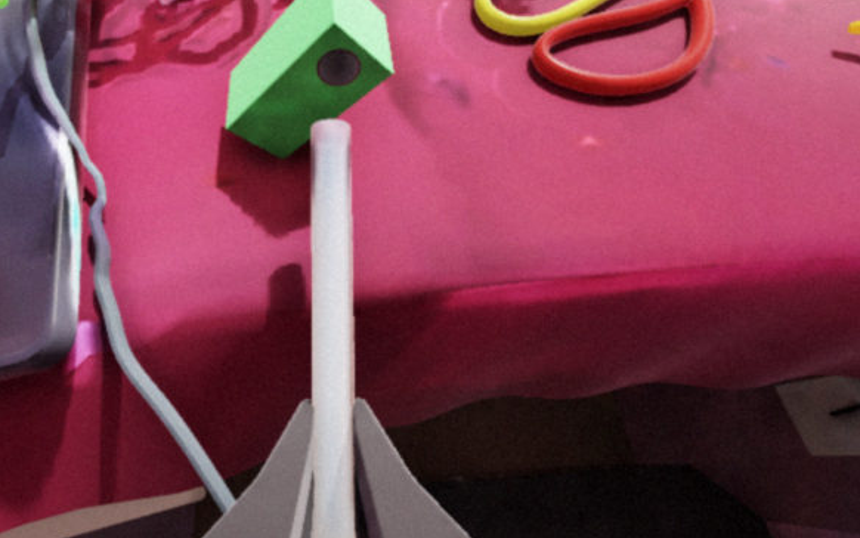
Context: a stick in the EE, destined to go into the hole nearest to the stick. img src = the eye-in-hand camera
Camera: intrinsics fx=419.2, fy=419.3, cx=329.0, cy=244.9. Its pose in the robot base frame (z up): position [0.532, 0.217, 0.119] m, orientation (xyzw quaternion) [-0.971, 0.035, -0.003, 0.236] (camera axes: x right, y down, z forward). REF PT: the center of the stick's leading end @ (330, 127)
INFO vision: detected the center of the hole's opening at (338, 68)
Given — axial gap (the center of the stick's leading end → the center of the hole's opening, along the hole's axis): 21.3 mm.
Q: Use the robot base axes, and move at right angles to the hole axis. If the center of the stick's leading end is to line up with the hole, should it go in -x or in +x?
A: +x
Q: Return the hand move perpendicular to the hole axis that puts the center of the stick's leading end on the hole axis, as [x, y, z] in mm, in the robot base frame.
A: [3.1, -0.1, 0.1]
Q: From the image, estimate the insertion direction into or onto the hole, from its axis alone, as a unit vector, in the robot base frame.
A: [0.03, 1.00, 0.00]
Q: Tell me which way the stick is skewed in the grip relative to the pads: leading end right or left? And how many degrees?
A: 0°
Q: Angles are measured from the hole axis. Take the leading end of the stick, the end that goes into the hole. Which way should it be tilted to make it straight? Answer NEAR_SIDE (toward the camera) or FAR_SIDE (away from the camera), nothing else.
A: FAR_SIDE
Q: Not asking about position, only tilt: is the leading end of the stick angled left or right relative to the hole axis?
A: right
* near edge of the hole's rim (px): (337, 51)
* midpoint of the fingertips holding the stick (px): (333, 418)
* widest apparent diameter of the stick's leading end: 39 px
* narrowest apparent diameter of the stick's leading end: 16 px
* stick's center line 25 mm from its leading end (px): (331, 224)
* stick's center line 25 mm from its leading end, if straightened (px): (335, 211)
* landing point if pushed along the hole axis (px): (327, 69)
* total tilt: 21°
